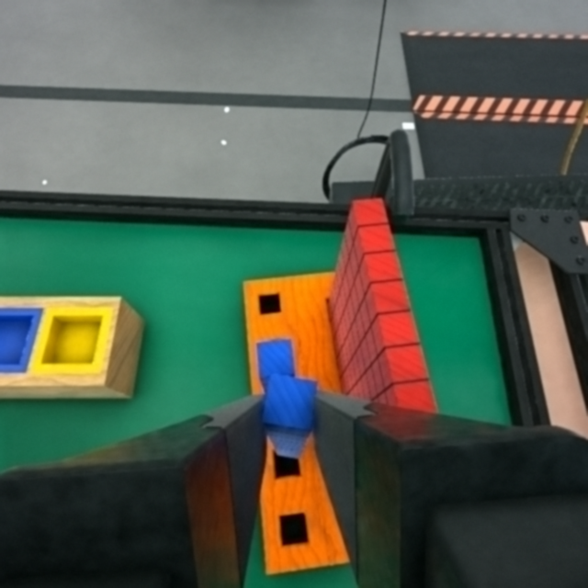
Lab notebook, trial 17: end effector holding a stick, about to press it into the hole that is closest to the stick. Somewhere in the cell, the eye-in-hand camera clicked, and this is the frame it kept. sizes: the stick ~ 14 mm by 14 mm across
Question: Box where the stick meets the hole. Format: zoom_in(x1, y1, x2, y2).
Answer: zoom_in(230, 400, 340, 510)
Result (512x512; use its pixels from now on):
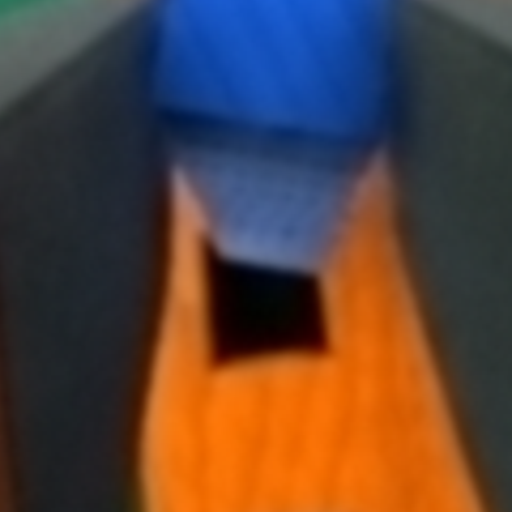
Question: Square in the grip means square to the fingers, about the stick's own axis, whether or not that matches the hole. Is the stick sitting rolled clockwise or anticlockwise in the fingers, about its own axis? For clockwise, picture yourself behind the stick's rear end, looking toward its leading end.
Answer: Clockwise
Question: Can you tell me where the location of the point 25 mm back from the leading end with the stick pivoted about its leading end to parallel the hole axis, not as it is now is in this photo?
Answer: [281, 197]
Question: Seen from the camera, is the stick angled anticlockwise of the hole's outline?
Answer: No
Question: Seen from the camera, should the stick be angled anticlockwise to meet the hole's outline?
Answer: Yes
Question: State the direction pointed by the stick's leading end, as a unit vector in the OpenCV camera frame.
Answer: [-0.01, 0.44, 0.90]
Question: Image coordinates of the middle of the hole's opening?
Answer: [265, 292]
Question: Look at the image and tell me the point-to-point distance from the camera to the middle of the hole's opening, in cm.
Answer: 26.4 cm
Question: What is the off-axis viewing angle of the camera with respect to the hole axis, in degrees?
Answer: 0.5
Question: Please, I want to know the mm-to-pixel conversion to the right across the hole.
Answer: 7.5
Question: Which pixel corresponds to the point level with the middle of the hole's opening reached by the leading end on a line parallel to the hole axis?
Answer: [281, 212]
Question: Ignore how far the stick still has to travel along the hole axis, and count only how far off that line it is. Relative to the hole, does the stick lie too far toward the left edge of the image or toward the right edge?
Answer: It lies too far toward the right edge.
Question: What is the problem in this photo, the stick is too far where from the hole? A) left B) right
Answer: B
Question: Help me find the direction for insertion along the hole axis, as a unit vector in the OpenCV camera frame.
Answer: [-0.01, 0.40, 0.91]
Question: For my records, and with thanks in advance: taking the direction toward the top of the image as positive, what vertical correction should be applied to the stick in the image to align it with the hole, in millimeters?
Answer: -10 mm
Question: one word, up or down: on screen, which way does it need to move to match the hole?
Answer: down
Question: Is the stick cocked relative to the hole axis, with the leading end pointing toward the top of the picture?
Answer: No
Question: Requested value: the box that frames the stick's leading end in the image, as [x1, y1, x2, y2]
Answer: [218, 142, 342, 275]
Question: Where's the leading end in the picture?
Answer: [281, 208]
